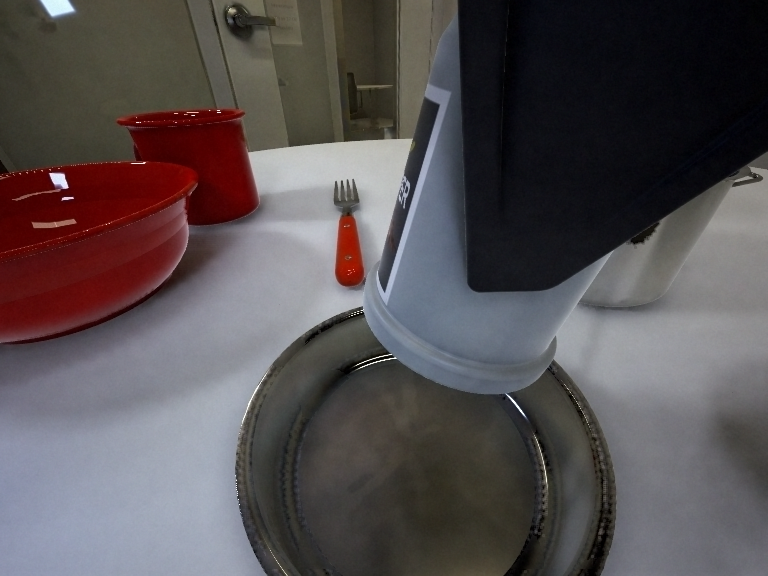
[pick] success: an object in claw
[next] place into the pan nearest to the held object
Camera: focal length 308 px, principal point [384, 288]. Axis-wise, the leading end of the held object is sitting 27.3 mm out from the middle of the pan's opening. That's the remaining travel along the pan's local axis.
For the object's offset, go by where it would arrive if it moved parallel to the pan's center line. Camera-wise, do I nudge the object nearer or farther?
nearer

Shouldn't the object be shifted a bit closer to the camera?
Yes

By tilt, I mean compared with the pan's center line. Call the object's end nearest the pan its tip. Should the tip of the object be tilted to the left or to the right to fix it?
The tip should be tilted to the right.

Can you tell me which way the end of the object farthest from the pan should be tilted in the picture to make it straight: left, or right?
Left
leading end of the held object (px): [452, 316]
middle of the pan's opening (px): [416, 402]
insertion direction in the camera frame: [0.02, 0.82, 0.57]
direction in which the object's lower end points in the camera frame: [-0.19, 0.78, 0.60]
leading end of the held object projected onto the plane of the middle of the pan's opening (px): [442, 385]
